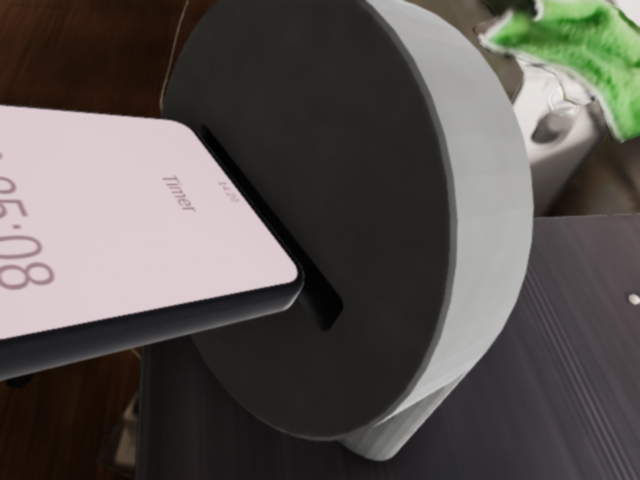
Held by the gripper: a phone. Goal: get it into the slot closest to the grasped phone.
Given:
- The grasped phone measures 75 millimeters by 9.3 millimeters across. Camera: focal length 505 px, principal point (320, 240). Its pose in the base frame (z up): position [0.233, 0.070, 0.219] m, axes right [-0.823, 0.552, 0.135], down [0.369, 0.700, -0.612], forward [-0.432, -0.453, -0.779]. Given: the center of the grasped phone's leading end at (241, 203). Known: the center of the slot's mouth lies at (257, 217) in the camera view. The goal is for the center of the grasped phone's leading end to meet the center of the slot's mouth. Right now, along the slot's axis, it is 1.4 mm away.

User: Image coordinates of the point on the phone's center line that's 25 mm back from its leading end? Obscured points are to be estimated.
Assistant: (162, 207)

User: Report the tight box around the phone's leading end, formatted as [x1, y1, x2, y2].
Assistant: [186, 125, 310, 297]

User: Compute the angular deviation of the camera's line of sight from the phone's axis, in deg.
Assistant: 54

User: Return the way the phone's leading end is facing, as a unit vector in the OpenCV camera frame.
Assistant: [0.70, -0.09, 0.71]

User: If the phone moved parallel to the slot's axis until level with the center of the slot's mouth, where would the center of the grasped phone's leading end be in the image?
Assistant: (245, 203)

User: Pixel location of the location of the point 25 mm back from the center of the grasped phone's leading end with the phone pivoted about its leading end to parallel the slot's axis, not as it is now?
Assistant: (161, 211)

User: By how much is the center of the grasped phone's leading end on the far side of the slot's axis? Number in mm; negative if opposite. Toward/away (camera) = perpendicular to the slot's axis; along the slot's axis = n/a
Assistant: 5.3

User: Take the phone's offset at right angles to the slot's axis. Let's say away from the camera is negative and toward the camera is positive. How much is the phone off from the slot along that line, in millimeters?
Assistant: -5.3 mm

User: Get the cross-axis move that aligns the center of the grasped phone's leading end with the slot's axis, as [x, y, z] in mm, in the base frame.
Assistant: [-0.2, 6.9, 0.6]

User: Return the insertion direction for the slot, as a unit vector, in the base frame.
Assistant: [-0.93, 0.00, -0.36]

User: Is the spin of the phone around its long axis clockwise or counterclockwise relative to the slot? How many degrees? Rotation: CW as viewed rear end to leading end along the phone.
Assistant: 1° counterclockwise

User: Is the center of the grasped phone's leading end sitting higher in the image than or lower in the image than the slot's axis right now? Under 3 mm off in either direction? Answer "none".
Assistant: Higher

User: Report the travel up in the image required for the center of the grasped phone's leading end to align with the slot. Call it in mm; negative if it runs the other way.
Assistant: -4.5

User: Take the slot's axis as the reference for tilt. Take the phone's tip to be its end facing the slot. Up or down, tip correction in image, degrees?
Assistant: Up 2°

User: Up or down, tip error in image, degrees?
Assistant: Down 2°

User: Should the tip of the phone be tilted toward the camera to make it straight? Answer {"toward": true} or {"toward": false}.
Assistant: {"toward": true}

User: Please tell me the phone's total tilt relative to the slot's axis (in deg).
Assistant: 3
